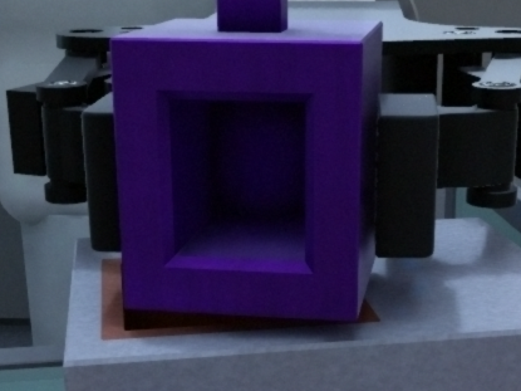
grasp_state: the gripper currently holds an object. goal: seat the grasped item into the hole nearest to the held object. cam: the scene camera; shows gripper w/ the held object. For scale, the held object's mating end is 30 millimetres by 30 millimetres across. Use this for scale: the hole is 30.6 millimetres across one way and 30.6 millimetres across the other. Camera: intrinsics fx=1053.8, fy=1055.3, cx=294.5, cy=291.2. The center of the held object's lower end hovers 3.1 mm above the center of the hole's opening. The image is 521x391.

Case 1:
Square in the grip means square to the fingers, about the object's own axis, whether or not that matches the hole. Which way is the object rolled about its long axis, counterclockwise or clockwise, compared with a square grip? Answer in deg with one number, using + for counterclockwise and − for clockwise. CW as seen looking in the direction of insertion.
-5
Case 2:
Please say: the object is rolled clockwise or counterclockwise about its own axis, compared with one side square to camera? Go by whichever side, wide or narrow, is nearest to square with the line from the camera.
Clockwise
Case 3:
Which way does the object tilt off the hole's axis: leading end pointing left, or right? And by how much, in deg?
0 deg
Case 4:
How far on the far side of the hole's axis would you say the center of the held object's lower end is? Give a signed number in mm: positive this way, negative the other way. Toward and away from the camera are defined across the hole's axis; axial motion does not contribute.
-6.1
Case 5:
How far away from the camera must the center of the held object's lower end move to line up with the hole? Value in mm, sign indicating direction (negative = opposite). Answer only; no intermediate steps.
6.1
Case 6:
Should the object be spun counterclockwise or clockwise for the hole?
Counterclockwise
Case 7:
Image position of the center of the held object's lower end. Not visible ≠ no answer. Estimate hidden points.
[260, 279]
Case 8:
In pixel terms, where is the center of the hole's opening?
[228, 287]
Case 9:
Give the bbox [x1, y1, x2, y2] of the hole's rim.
[120, 252, 354, 330]
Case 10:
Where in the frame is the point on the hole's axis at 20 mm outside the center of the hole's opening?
[224, 151]
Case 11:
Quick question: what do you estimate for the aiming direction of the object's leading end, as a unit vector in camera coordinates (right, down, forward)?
[0.00, 0.95, 0.32]
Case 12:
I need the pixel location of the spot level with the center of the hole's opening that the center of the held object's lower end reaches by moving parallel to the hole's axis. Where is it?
[260, 300]
